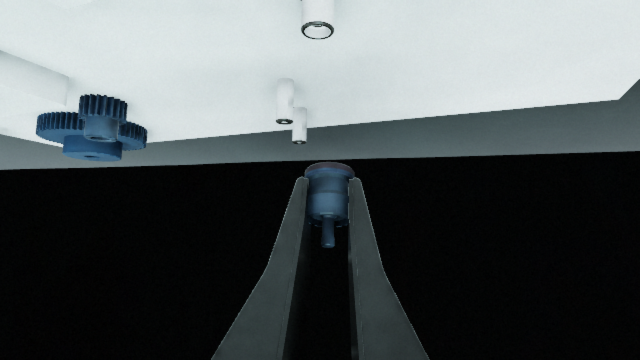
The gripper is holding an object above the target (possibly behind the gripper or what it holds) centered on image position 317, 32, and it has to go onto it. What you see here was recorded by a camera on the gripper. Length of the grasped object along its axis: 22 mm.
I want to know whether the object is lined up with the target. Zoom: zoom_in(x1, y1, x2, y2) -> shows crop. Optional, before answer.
zoom_in(170, 0, 490, 320)
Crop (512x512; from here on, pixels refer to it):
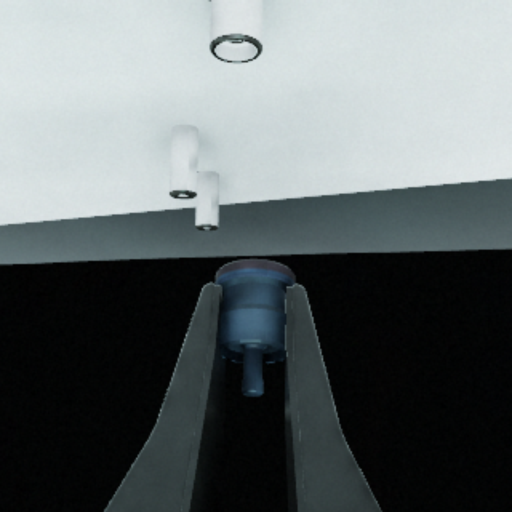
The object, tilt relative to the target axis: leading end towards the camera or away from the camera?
Away
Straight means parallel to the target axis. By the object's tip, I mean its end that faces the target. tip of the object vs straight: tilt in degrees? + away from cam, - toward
+16°
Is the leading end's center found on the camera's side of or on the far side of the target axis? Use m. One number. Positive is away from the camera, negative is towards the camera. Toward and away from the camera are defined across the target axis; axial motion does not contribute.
0.0179
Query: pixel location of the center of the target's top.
[236, 51]
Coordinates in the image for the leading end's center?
[255, 275]
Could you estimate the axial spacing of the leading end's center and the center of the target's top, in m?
0.0329 m
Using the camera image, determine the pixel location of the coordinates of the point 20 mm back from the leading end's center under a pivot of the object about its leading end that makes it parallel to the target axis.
[253, 388]
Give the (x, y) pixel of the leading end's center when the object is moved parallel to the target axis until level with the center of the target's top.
[258, 100]
